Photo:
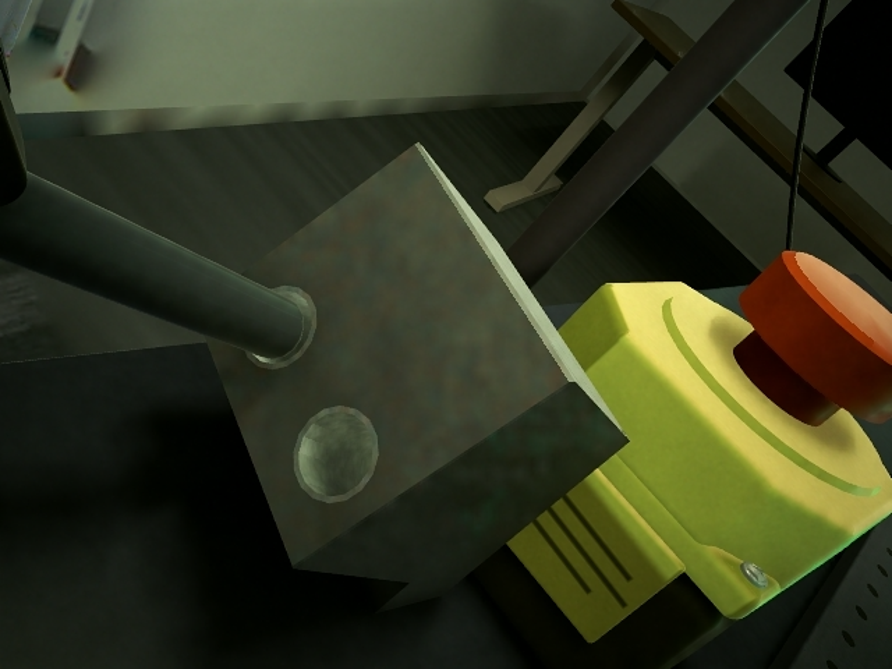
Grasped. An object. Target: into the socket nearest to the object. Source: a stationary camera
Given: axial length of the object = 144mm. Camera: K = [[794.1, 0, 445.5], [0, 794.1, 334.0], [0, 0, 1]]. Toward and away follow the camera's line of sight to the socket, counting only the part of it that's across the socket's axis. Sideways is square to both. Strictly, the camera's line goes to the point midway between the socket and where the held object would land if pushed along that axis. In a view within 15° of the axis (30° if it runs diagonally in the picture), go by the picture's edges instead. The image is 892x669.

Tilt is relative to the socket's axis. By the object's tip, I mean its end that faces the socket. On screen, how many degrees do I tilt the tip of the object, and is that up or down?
4.6°, down
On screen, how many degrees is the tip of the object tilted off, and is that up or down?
4.6°, up
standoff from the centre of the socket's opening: 5.9 mm
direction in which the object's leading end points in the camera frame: [0.47, 0.27, 0.84]
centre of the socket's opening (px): [278, 326]
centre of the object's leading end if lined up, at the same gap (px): [259, 315]
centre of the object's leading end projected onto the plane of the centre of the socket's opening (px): [302, 341]
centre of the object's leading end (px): [283, 331]
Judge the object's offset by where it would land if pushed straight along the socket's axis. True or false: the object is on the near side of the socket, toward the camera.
True
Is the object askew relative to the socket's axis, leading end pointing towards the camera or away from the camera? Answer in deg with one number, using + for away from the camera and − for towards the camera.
-3.3
